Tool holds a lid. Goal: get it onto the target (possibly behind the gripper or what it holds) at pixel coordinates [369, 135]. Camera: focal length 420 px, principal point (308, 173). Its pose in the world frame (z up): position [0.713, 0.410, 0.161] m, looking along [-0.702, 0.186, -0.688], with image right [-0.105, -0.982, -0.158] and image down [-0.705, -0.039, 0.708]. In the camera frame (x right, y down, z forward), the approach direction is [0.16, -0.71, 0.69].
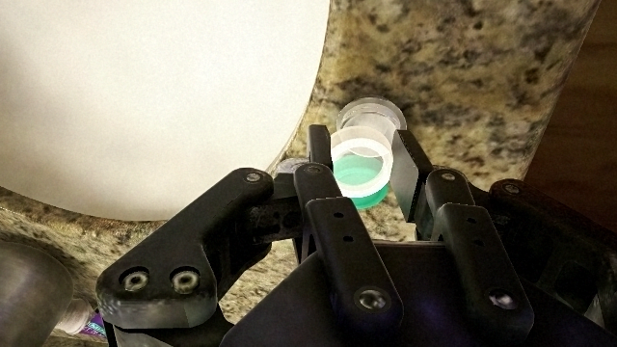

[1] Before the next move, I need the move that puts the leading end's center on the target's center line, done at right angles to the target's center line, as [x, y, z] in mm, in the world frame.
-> [0.9, -5.4, 0.0]
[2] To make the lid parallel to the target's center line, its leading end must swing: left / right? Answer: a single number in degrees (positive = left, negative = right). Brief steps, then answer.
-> Leading end at (355, 158)
10 mm back along its center line: (358, 171)
If it were straight, that would be at (353, 174)
The difference has a component of 4.6 px right
At about 2.44 px/mm, that's 4.6 / 2.44 = 1.9 mm
Its tail end leans asin(1.9 / 10) = 11° that way, so its leading end points left
=> -11
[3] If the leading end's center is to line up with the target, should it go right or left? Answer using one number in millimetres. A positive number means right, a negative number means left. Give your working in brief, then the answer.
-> Leading end at (355, 158), target at (369, 135)
Gap along the axis ≈ 14.2 mm
Pushed straight on, it lands at (357, 136)
Its miss has a component of 11.8 px left
Scale that way ≈ 2.23 px/mm
Offset = 11.8 / 2.23 = 5.3 mm
=> 5.3
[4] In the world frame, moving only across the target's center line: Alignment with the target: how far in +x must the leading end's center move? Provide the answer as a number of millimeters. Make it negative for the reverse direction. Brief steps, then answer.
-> Move right ≈ 5.3 mm, along [-0.09, -1.00, 0.00]
Move away from the camera ≈ -1.3 mm, along [-1.00, 0.09, 0.00]
x: 5.3 × -0.09 + -1.3 × -1.0 = 0.8 mm
=> 0.8
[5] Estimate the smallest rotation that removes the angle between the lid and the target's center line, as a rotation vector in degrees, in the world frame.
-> [-12, -10, 0]
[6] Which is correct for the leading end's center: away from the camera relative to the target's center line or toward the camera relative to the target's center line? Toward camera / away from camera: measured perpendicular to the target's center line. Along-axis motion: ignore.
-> Away
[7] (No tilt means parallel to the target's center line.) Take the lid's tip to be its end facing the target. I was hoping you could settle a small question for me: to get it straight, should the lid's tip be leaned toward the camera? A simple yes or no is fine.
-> Yes
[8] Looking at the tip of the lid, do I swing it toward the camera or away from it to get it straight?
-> Toward
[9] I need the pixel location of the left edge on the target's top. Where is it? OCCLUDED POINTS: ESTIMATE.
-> (339, 133)
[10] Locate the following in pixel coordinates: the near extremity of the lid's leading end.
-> (356, 125)
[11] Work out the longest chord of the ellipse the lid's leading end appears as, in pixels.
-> 74 px
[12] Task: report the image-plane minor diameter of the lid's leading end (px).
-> 62 px
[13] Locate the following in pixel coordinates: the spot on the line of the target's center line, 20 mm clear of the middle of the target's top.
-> (366, 166)
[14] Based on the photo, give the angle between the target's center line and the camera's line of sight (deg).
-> 40°
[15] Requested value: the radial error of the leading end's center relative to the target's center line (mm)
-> 5.4 mm
